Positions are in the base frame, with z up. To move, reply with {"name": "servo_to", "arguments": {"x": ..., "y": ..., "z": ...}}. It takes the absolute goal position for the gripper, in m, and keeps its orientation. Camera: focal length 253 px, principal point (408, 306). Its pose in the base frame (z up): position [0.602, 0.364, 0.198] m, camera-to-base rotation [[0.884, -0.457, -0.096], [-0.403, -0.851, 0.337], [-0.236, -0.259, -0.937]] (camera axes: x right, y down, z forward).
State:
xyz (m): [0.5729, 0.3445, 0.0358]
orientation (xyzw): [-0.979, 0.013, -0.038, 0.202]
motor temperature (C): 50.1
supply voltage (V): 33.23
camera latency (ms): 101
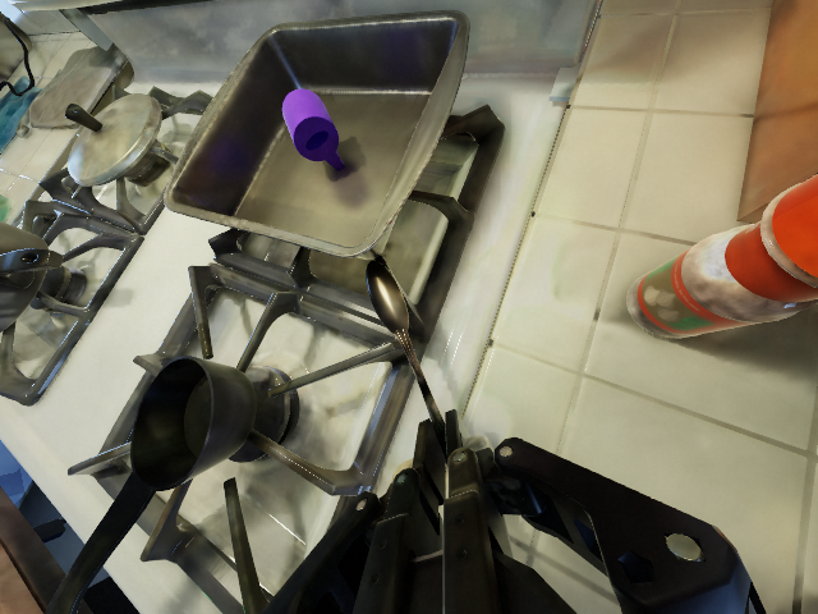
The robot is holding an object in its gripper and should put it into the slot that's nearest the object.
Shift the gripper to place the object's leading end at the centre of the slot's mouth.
{"name": "servo_to", "arguments": {"x": 0.5748, "y": 0.4656, "z": 0.0465}}
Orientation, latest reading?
[-0.979, 0.013, -0.038, 0.202]
